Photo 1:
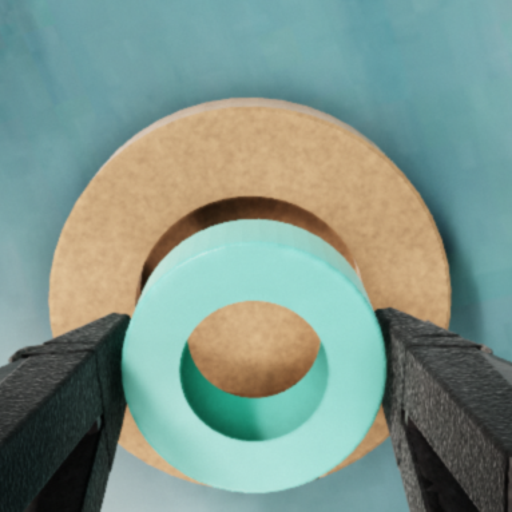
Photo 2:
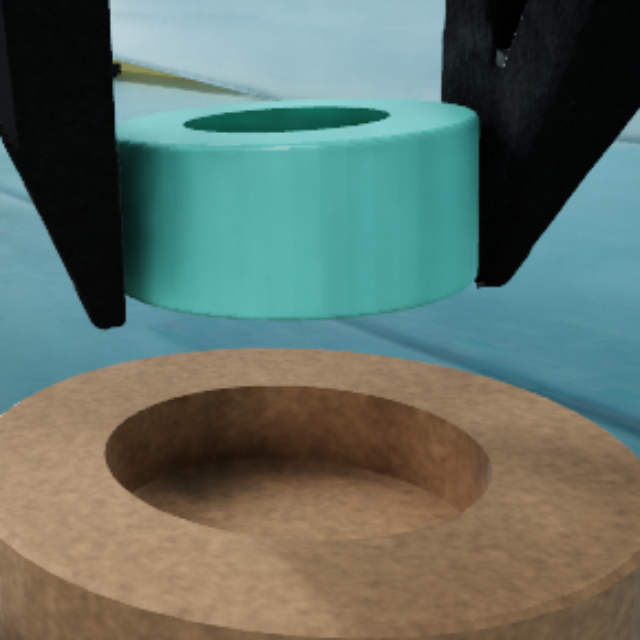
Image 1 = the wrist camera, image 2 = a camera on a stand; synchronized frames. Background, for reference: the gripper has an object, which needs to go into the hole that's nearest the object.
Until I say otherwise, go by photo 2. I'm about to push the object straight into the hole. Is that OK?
No. Move the object 2 mm closer to the camera. Then slide it straight in.
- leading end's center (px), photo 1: [254, 335]
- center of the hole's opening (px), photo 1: [250, 308]
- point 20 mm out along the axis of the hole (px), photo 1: [251, 342]
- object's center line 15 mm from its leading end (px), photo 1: [253, 363]
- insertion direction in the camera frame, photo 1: [0.00, -0.25, 0.97]
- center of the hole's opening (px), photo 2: [290, 451]
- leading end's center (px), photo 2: [288, 273]
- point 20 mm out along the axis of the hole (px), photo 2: [290, 297]
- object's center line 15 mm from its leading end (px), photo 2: [285, 152]
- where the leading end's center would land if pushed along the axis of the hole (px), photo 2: [287, 443]
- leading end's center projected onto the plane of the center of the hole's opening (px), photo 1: [252, 297]
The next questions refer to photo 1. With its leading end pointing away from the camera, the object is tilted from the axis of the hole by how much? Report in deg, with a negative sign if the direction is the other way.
1
